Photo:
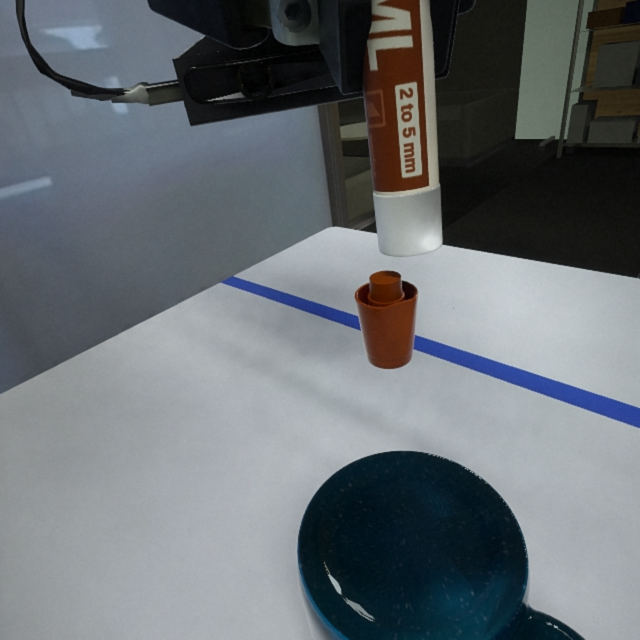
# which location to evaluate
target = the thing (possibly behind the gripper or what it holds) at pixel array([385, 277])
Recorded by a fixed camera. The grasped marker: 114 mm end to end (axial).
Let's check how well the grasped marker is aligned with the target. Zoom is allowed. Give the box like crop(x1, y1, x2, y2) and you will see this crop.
crop(280, 140, 500, 360)
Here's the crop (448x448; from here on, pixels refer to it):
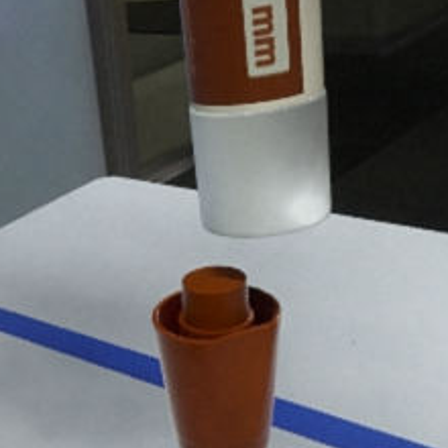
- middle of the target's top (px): (214, 279)
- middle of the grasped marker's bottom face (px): (265, 217)
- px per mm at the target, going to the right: 7.1
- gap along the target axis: 7 mm
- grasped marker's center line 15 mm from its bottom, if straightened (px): (263, 110)
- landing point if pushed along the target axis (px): (266, 265)
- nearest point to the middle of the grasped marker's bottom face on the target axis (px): (211, 231)

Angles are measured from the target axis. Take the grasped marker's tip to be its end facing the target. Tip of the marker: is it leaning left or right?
Right.

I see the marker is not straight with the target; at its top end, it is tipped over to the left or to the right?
It is tipped to the left.

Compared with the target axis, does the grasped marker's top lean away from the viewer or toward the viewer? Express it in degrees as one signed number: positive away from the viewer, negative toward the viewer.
5

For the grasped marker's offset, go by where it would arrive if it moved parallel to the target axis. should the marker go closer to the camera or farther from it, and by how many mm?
closer to the camera, 4 mm

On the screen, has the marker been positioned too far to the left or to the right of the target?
It has been positioned too far to the right.

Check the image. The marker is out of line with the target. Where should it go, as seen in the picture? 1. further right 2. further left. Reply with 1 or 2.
2
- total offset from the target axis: 8 mm
